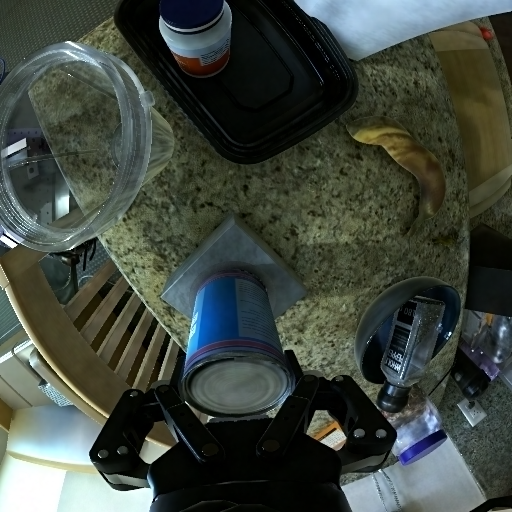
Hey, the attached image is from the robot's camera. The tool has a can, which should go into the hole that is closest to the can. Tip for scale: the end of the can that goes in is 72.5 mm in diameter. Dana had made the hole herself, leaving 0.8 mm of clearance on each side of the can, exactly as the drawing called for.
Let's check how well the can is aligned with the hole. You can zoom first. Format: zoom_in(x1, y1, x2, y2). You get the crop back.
zoom_in(140, 240, 330, 430)
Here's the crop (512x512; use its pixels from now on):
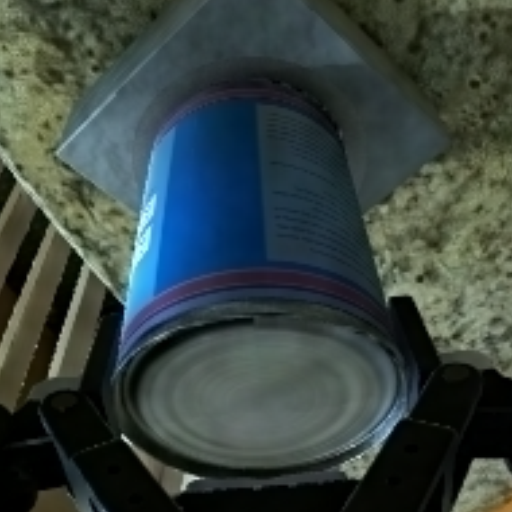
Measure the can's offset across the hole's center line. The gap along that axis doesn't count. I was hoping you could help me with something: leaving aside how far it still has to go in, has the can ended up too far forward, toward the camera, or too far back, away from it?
forward
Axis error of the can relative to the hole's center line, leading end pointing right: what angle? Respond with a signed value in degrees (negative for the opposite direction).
1
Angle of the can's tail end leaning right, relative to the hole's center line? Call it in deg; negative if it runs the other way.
-1
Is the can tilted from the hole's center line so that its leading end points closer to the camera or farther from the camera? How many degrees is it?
1° farther
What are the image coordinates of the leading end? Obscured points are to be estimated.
[248, 163]
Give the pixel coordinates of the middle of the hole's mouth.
[250, 163]
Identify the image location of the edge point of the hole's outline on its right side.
[345, 157]
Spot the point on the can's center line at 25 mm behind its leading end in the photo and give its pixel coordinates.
[249, 202]
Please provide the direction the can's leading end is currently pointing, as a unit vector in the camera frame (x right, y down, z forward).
[-0.11, -0.40, 0.91]
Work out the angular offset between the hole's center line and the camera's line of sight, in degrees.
34
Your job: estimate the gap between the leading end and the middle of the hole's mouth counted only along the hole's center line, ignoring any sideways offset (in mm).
4.7
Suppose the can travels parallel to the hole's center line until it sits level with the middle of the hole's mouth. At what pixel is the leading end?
[247, 156]
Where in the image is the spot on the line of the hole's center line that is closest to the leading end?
[250, 170]
